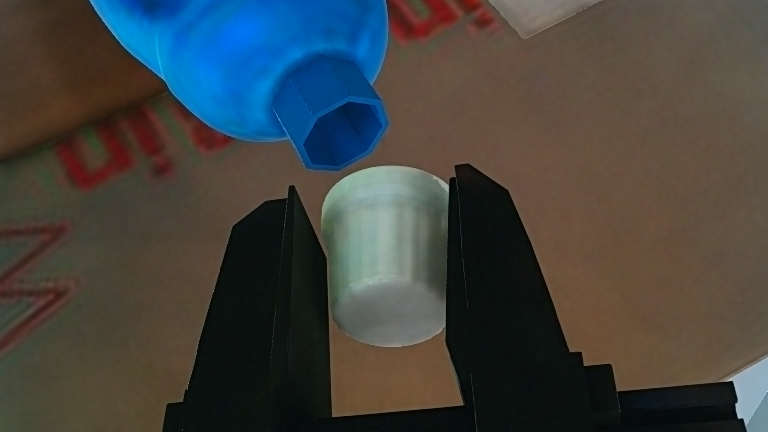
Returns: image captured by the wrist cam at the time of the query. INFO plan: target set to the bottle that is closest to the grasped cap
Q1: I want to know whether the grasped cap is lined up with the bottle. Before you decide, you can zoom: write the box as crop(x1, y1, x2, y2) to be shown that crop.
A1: crop(270, 100, 580, 410)
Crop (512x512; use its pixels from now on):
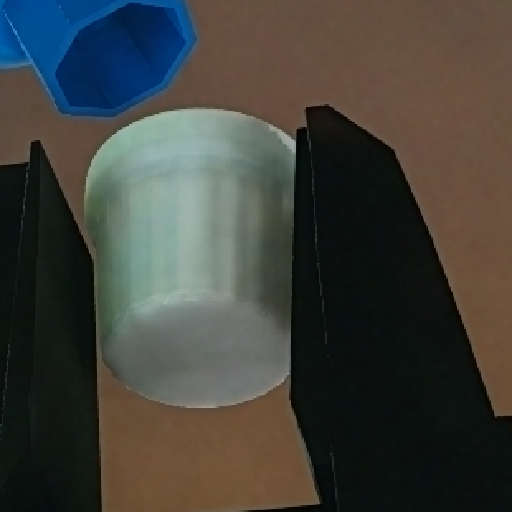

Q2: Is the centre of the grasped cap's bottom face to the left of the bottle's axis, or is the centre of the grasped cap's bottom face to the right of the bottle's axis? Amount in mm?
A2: 0.2 mm left

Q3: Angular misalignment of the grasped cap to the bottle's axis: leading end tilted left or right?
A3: Right

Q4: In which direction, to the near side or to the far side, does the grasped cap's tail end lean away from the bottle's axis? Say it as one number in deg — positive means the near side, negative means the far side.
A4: +14

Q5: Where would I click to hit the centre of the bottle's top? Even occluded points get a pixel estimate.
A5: (121, 57)

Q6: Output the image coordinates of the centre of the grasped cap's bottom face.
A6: (201, 183)

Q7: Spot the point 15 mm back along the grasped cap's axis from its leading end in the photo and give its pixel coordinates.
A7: (200, 289)

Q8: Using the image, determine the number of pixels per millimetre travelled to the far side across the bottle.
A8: 5.2

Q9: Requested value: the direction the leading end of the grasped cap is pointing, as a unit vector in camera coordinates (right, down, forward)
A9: [0.01, -0.75, 0.66]

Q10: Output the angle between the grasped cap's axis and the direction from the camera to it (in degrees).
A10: 48

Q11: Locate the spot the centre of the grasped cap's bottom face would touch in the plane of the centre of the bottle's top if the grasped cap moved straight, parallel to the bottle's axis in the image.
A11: (120, 58)
